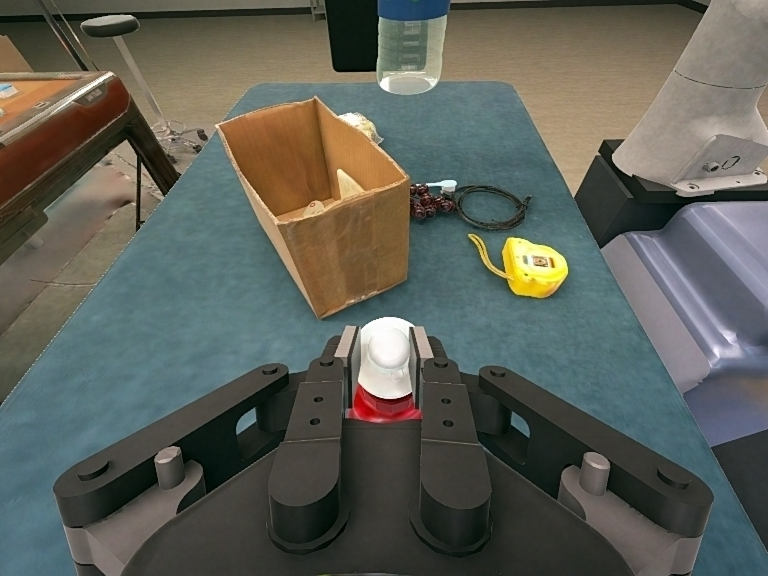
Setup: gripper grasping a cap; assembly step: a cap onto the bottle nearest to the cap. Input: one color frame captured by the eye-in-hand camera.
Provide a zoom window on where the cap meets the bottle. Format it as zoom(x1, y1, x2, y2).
zoom(320, 280, 500, 460)
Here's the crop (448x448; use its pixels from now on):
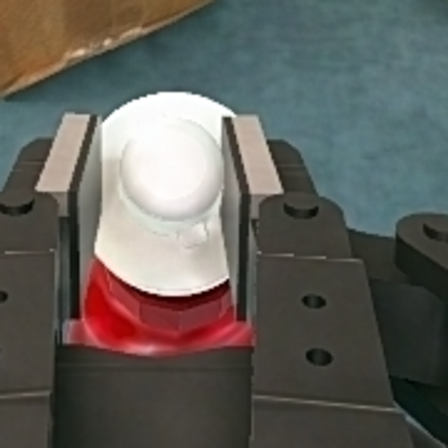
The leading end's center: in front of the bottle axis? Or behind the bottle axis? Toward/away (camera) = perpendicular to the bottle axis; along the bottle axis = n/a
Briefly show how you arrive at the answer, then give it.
Leading end at (174, 198), bottle at (176, 233)
Gap along the axis ≈ 10.0 mm
Pushed straight on, it lands at (174, 218)
Its miss has a component of 15.9 px away from the viewer
Scale that way ≈ 3.99 px/mm
Offset = 15.9 / 3.99 = 4.0 mm
Final answer: behind
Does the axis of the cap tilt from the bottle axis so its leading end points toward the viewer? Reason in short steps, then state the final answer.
If it were straight, the cap would be seen about 26° from end-on
It's seen about 10° from end-on
Its top leans 26 - 10 = 16° toward the viewer, so its leading end points away from the viewer
Final answer: no
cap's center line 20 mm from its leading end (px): (172, 181)
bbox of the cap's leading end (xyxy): [82, 110, 266, 295]
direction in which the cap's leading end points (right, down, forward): [0.03, 0.39, 0.92]
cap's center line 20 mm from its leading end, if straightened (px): (172, 155)
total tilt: 16°
